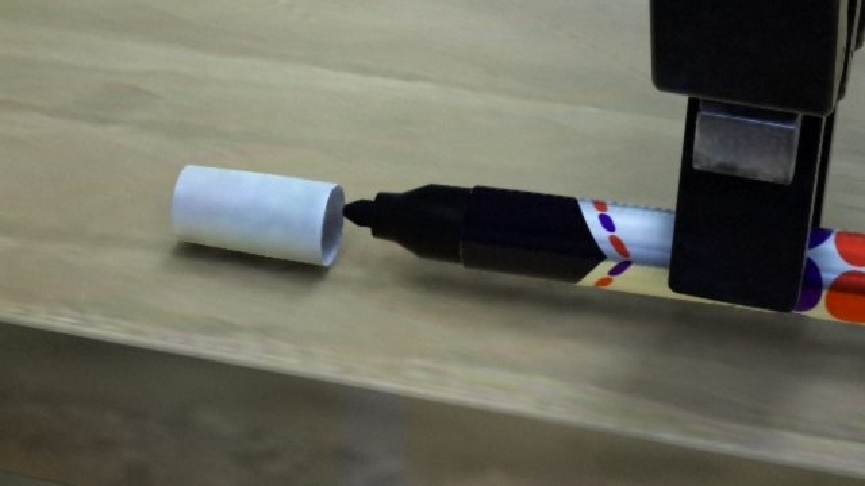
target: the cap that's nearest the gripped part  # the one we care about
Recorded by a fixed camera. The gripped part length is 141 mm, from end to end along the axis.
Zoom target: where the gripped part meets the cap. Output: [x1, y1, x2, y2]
[270, 100, 510, 340]
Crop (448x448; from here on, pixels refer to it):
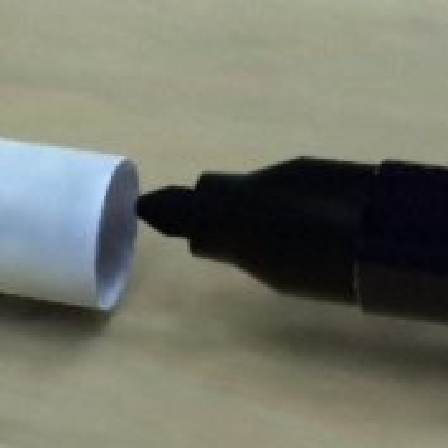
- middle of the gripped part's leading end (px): (134, 205)
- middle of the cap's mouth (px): (117, 233)
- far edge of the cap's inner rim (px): (136, 235)
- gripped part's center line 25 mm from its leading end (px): (394, 240)
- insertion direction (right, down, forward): [-0.97, -0.15, 0.22]
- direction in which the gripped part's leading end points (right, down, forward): [-0.96, -0.13, 0.23]
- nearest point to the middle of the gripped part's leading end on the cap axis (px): (126, 234)
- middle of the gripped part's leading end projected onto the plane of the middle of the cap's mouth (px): (124, 204)
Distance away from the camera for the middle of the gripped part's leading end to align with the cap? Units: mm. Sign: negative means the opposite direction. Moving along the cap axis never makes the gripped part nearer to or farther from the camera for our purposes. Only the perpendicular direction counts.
-1.2
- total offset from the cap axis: 3.0 mm
